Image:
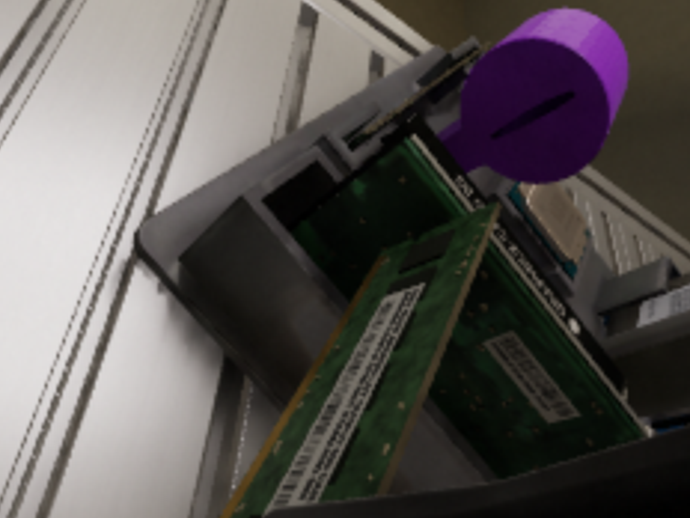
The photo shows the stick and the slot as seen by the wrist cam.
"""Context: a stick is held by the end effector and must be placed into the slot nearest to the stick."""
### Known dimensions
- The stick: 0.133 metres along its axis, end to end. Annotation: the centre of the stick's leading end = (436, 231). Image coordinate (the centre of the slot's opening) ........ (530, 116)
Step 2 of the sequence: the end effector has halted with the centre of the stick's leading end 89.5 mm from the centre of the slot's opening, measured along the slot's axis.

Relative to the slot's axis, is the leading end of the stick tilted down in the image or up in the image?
Up
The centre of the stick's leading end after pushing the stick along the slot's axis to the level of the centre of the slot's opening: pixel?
(541, 96)
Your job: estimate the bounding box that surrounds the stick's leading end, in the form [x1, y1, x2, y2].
[381, 200, 502, 256]
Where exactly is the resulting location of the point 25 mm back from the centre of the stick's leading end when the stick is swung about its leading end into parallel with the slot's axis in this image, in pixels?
(381, 303)
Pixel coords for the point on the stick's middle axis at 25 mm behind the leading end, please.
(391, 318)
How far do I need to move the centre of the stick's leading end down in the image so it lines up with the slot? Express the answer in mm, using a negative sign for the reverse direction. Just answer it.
+7.1
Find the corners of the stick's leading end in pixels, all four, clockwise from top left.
(381, 251), (498, 200), (502, 206), (385, 256)
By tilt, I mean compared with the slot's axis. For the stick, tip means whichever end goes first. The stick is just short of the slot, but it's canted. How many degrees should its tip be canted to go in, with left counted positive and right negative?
-4°
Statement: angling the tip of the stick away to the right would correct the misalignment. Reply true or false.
true
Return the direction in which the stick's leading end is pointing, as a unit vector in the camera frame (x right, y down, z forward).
[0.36, -0.60, 0.71]
